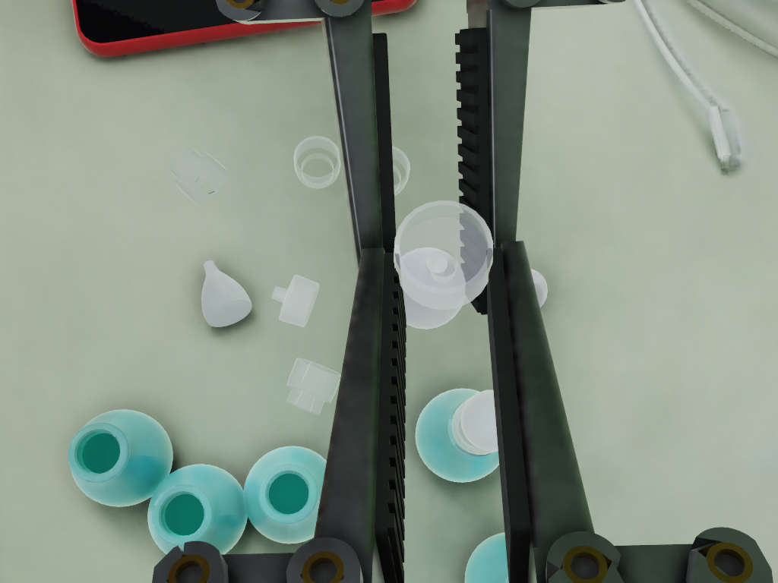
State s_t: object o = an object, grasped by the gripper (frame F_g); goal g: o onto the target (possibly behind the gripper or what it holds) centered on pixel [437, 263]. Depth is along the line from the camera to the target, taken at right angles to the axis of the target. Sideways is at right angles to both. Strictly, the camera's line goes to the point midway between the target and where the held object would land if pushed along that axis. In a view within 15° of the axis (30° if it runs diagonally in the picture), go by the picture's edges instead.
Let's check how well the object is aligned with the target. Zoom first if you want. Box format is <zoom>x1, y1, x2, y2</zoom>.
<zoom>400, 210, 520, 330</zoom>
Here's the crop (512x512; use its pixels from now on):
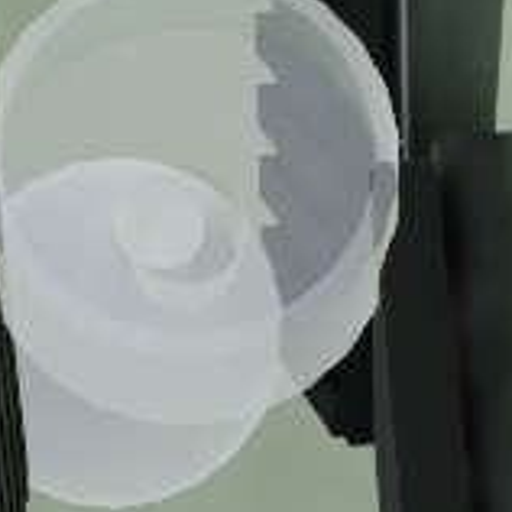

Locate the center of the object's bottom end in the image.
[184, 260]

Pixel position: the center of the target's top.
[160, 226]

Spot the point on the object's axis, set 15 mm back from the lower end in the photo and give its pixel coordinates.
[186, 166]

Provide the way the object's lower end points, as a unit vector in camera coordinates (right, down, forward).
[0.05, 0.26, 0.96]

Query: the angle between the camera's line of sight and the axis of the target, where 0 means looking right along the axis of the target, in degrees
17.3°

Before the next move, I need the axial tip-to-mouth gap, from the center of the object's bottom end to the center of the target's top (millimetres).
8.2 mm

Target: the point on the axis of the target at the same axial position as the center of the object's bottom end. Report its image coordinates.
[181, 182]

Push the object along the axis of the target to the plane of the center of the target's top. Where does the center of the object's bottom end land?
[164, 301]

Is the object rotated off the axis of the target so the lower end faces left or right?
Right

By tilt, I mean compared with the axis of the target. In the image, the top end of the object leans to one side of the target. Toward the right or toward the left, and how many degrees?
Toward the left, 7.0°

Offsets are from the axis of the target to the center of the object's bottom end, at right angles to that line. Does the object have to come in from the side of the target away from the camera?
No

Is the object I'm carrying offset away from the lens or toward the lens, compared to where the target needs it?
It's offset toward the lens.
